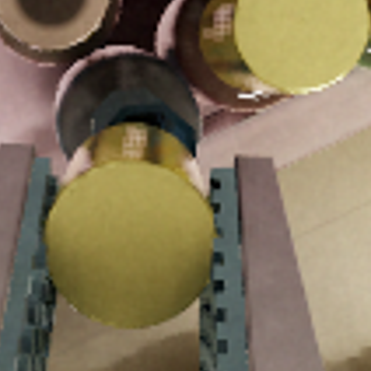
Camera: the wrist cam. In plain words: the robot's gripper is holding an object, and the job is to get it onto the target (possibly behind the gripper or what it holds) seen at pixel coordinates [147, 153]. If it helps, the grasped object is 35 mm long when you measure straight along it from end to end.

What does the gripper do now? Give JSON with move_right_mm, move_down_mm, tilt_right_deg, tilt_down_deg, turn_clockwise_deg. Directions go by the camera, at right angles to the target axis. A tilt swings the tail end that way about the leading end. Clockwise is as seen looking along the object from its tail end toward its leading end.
{"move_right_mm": 2.4, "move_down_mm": -5.4, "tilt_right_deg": 5, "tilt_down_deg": 0, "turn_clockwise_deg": 0}

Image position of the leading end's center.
(132, 191)

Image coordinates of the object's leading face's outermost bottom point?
(132, 257)

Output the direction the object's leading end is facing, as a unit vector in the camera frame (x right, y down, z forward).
[0.04, -0.16, 0.99]

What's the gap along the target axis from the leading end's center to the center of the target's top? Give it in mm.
Hard to tell when looking along the axis: probably 0 to 15 mm. A side view would help.

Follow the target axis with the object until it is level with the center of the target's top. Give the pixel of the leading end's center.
(131, 188)

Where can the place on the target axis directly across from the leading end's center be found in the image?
(148, 155)

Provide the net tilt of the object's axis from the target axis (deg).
5.0 degrees
